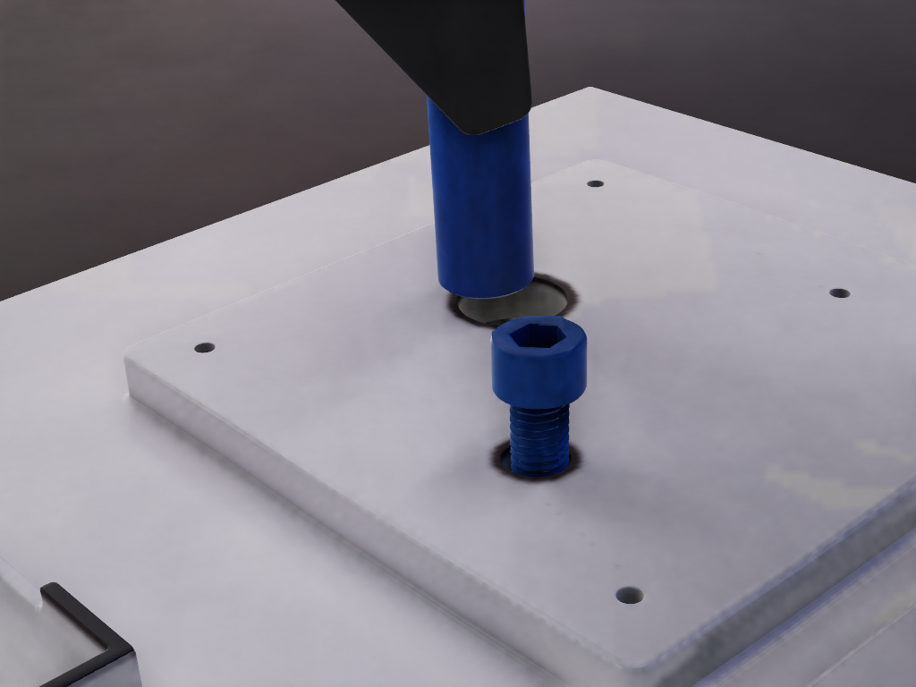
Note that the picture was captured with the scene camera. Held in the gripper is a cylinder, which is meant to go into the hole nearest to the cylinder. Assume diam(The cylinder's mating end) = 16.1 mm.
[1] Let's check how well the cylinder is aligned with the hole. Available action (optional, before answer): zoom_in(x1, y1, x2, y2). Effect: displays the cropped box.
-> zoom_in(300, 80, 610, 390)
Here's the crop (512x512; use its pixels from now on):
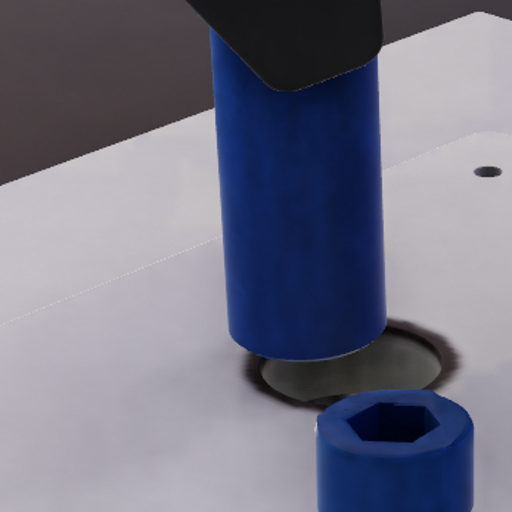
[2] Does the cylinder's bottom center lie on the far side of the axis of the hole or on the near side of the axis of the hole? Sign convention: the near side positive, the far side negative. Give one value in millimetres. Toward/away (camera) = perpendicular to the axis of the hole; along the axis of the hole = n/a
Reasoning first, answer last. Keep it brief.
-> Bottom at (307, 329), hole at (350, 362)
Gap along the axis ≈ 3.3 mm
Pushed straight in, it lands at (308, 359)
Its miss has a component of 5.1 px to the far side
Scale that way ≈ 4.47 px/mm
Offset = 5.1 / 4.47 = 1.1 mm
Final answer: -1.1
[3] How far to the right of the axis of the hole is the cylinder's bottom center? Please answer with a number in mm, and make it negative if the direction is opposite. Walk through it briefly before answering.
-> Bottom at (307, 329), hole at (350, 362)
Gap along the axis ≈ 3.3 mm
Pushed straight in, it lands at (308, 359)
Its miss has a component of 41.7 px left
Scale that way ≈ 9.98 px/mm
Offset = 41.7 / 9.98 = 4.2 mm
Final answer: -4.2
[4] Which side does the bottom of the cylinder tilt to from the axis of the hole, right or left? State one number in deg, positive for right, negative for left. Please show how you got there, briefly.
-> Bottom at (307, 329)
20 mm back along its center line: (298, 142)
If it were straight, that would be at (300, 142)
The difference has a component of 1.2 px left
At about 10.39 px/mm, that's 1.2 / 10.39 = 0.1 mm
Its top leans asin(0.1 / 20) = 0° that way
Final answer: 0
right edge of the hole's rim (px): (441, 359)
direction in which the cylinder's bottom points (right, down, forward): [0.05, 0.88, 0.47]
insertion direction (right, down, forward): [0.05, 0.88, 0.47]
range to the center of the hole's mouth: 26.3 cm
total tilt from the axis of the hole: 0°
